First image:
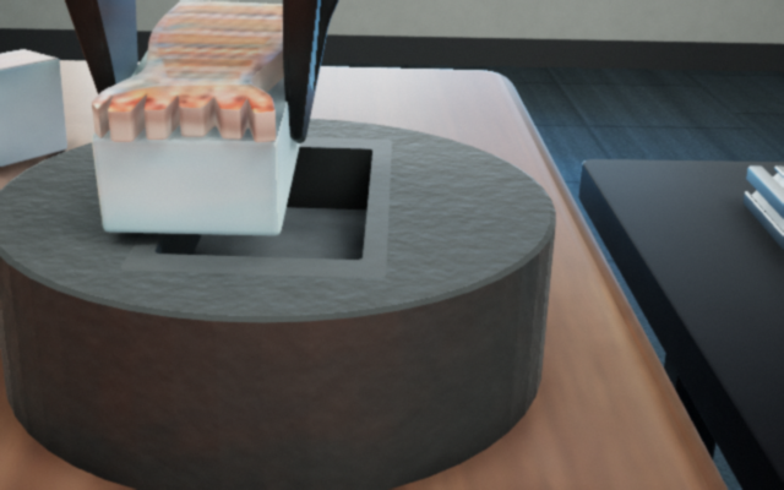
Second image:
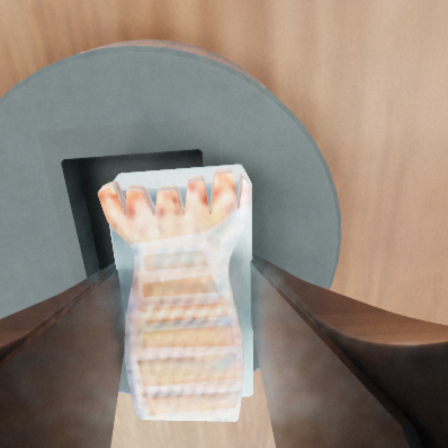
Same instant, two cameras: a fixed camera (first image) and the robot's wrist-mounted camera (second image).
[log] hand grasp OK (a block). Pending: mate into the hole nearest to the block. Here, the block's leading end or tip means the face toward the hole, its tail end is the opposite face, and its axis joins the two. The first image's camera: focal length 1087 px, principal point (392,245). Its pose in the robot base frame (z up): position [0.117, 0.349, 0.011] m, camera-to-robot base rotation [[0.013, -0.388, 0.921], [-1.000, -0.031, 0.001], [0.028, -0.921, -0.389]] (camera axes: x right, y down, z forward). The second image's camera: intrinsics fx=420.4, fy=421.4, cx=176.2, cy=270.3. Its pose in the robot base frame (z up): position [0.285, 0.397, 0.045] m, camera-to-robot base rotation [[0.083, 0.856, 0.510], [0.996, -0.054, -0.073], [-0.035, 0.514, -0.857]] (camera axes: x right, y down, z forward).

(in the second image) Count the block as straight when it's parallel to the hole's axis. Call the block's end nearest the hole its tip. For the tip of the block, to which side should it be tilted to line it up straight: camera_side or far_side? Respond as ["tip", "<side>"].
["tip", "camera_side"]

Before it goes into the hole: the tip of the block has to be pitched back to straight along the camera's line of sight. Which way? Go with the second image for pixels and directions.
Toward the lens

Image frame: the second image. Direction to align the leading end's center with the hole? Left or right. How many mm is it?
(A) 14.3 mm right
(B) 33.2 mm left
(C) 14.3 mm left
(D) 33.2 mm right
C

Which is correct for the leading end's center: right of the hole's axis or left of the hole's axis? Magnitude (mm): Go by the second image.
Right, 14.3 mm

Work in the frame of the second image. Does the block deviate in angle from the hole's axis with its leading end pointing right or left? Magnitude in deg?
Right, 1°
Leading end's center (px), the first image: (216,167)
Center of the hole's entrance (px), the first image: (277,194)
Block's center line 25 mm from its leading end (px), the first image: (209,64)
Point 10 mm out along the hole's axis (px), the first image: (277,153)
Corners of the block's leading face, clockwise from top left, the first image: (166,111), (307,114), (280,238), (102,234)
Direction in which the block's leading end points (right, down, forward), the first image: [-0.02, 0.88, 0.48]
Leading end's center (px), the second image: (187,272)
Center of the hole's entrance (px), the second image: (145,262)
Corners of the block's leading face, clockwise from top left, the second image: (117,172), (242,163), (245,355), (143,359)
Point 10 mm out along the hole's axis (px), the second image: (142,278)
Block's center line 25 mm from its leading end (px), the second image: (186,311)
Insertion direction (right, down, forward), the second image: [0.03, -0.51, 0.86]
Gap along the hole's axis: 5.6 mm
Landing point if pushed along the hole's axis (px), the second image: (187,263)
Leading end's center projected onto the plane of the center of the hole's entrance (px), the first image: (217,190)
